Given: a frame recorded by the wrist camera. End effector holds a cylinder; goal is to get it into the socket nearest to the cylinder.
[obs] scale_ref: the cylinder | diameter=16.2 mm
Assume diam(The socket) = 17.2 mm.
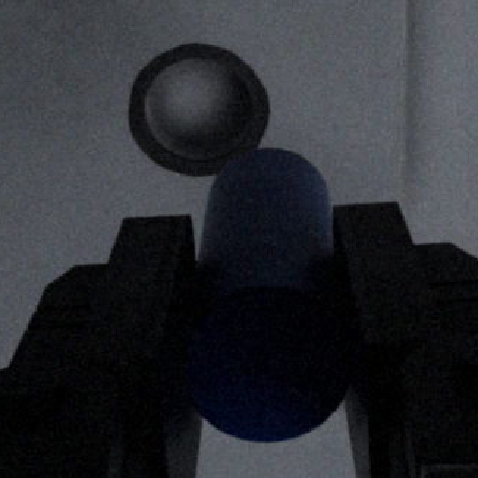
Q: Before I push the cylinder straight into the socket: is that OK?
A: No. Swing the cylinder's tail end 3° away from the viewer, pivoting on its leading end. Shift the cylinder 10.9 mm to the left and 1.8 mm toward the viewer. Then guide it straight in.
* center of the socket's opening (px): (199, 111)
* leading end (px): (269, 205)
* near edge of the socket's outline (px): (202, 58)
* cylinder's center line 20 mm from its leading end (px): (268, 258)
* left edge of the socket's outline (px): (144, 107)
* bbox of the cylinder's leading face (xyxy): [207, 146, 330, 262]
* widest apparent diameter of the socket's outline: 110 px
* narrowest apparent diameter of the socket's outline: 103 px
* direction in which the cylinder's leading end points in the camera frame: [-0.05, -0.28, 0.96]
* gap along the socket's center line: 33.5 mm
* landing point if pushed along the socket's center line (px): (267, 127)
